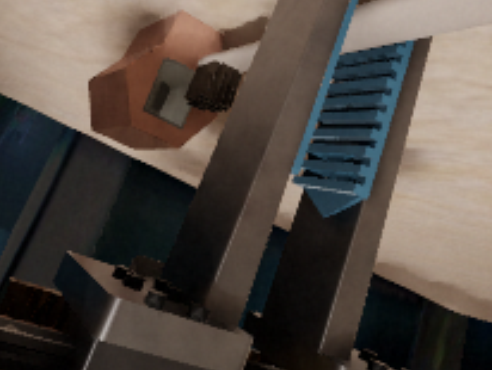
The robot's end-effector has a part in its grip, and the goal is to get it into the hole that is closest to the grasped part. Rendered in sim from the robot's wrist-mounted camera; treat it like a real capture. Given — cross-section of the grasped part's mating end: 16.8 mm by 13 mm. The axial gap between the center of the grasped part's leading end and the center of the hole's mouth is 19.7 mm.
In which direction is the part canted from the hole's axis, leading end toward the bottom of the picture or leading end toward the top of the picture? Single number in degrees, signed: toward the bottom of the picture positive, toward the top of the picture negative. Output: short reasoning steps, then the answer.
Leading end at (201, 86)
50 mm back along its center line: (273, 67)
If it were straight, that would be at (282, 69)
The difference has a component of 3.7 px toward the top of the picture
At about 3.54 px/mm, that's 3.7 / 3.54 = 1.0 mm
Its tail end leans asin(1.0 / 50) = 1° that way, so its leading end points toward the bottom of the picture
Answer: +1
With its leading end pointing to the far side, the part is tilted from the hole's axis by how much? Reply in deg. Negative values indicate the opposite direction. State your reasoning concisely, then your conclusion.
If it were straight, the part would be seen about 28° from end-on
It's seen about 24° from end-on
Its tail end leans 28 - 24 = 4° to the near side, so its leading end points to the far side
Answer: +4
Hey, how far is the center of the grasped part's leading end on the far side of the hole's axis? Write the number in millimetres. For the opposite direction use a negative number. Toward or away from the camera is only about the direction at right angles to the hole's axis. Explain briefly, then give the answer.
Leading end at (201, 86), hole at (174, 92)
Gap along the axis ≈ 19.7 mm
Pushed straight in, it lands at (177, 91)
Its miss has a component of 3.7 px to the far side
Scale that way ≈ 2.41 px/mm
Offset = 3.7 / 2.41 = 1.5 mm
Answer: +1.5
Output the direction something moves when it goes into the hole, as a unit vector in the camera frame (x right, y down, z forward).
[-0.56, 0.15, 0.81]
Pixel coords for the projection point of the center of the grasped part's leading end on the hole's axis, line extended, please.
(197, 87)
